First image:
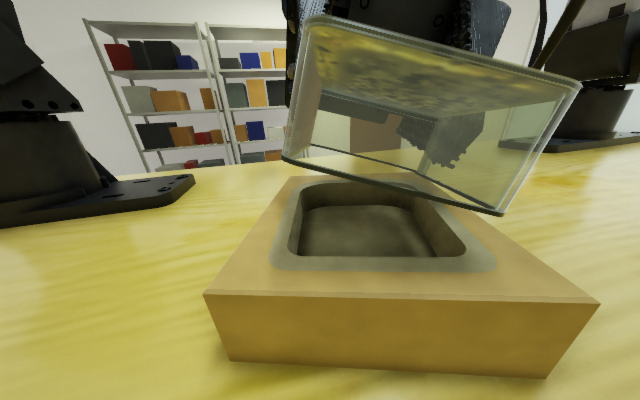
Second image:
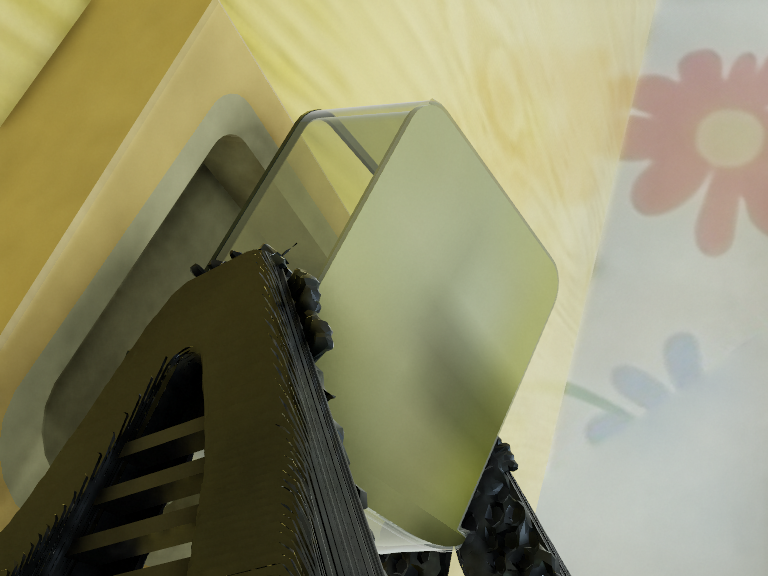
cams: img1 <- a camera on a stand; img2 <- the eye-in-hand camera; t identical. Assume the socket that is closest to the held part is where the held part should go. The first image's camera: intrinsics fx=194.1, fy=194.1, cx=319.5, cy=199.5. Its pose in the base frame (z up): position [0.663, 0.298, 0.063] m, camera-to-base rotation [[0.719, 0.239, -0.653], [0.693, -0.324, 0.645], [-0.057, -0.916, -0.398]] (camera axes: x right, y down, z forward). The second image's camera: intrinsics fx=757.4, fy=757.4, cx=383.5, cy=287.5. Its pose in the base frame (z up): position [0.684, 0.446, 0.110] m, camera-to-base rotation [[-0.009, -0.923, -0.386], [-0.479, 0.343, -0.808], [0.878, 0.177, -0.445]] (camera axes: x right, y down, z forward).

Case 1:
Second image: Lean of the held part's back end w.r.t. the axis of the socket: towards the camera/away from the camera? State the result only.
towards
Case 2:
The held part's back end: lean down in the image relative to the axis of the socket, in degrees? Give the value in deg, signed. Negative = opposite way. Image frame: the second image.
0
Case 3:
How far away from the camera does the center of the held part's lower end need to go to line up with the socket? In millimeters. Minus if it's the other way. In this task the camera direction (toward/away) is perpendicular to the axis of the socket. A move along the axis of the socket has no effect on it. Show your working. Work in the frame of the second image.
The second image: leading end at [317, 335], socket at [219, 351]
The first image: leading end at [369, 166], socket at [361, 206]
Let g be the gap along the axis, d the offset away from the second image's camera, and s the offset downward in the second image
s ≈ -6.5 mm
In the second image it looks 14.3 mm out along the axis: 0.8 g + 0.6 d + 0.02 s = 14.3
In the first image it looks 2.3 mm across the axis (right is positive): -0.9 d - 0.43 s = 2.3
Solving: g = 17.6 mm, d = 0.6 mm
Answer: -0.6
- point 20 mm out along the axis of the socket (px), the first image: [363, 156]
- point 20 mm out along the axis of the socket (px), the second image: [317, 377]
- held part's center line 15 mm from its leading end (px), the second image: [383, 350]
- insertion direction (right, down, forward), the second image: [-0.88, -0.18, 0.44]
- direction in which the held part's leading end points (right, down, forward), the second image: [-0.72, -0.10, 0.69]
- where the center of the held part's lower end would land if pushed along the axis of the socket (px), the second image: [231, 314]
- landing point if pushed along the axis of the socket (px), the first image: [367, 213]
